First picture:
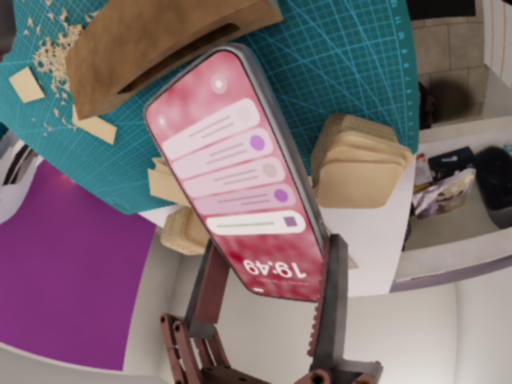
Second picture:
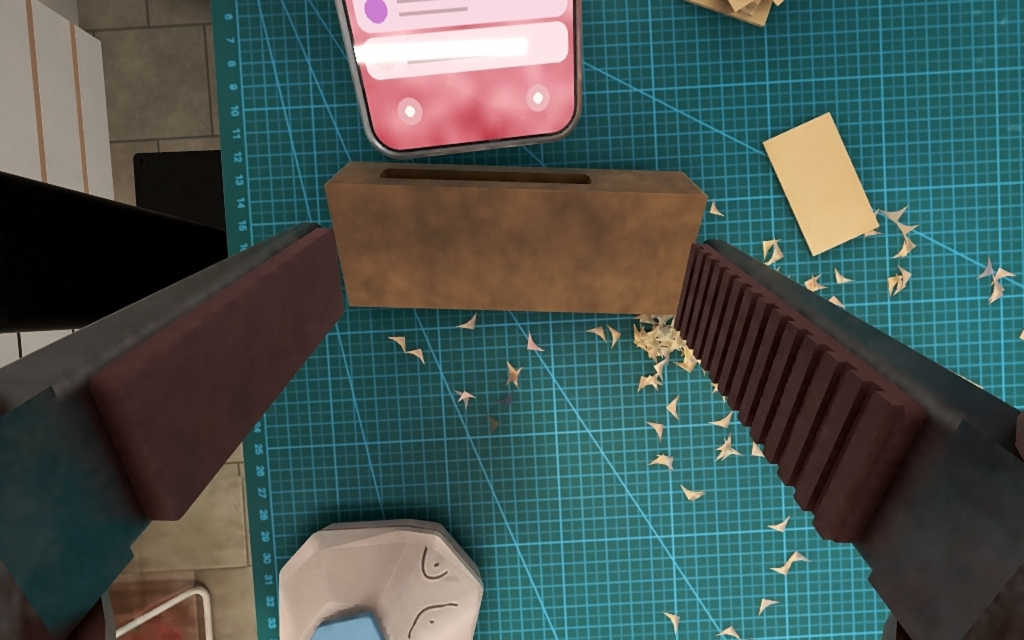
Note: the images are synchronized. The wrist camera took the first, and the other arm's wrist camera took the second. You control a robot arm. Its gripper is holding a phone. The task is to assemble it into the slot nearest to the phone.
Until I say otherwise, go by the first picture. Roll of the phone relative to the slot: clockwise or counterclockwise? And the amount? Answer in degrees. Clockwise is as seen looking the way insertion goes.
Counterclockwise, 10°

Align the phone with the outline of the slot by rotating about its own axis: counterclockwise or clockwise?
Clockwise

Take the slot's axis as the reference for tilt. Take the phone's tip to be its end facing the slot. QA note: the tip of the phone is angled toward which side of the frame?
Left

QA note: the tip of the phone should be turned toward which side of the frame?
Right
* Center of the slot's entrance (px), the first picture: (167, 62)
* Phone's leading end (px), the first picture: (179, 75)
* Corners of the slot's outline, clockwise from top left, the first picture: (115, 94), (230, 21), (243, 28), (130, 92)
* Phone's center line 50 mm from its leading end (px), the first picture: (225, 167)
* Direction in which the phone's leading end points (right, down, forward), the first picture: [-0.41, -0.84, -0.36]
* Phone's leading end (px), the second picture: (478, 149)
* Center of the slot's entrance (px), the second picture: (486, 176)
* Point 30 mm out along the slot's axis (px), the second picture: (485, 82)
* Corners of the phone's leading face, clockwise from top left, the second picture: (390, 156), (560, 137), (567, 141), (388, 162)
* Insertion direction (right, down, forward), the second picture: [-0.03, 0.82, 0.57]
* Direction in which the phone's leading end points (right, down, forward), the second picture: [0.08, 0.87, 0.49]
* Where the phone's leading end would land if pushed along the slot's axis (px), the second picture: (478, 173)
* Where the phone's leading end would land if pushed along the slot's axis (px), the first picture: (175, 59)

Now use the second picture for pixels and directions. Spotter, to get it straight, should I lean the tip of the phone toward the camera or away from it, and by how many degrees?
Away from the camera, 5°

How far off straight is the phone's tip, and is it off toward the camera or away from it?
5°, toward the camera
